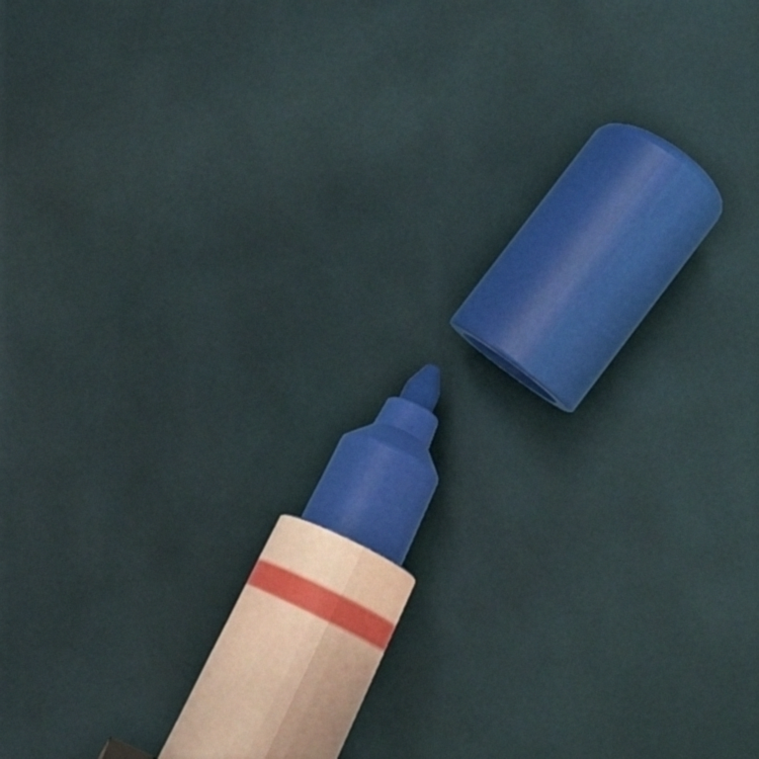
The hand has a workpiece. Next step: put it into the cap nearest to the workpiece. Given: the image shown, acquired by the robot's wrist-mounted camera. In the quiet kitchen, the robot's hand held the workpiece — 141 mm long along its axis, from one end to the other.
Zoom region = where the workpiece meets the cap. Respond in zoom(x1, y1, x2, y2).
zoom(240, 140, 700, 600)
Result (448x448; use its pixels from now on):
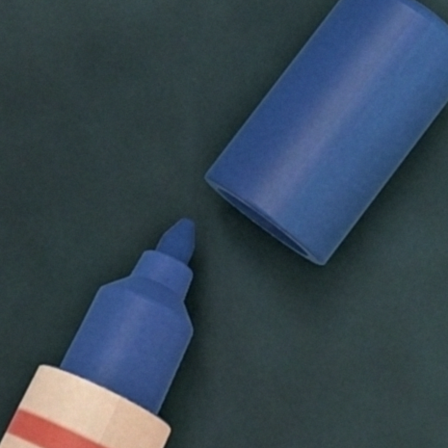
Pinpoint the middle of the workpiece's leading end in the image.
(189, 220)
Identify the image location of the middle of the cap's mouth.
(262, 221)
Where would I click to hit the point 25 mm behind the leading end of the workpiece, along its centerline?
(107, 392)
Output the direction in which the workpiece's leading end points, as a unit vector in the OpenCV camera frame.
[0.42, -0.86, 0.29]
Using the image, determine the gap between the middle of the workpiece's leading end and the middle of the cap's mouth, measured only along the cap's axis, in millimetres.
5.4 mm
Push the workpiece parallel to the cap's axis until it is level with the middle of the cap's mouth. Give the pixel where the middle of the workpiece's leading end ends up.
(214, 187)
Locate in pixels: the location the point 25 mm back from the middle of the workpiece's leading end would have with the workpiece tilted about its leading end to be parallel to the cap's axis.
(75, 370)
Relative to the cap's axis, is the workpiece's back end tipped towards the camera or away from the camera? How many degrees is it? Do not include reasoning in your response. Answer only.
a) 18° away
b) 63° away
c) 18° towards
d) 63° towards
c
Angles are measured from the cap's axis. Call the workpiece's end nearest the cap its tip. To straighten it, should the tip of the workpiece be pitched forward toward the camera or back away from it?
The tip should be pitched forward toward the camera.
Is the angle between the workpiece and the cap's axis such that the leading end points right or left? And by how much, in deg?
Left, 12°
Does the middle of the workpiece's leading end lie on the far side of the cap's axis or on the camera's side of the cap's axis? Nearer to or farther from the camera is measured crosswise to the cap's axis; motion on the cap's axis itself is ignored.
Far side
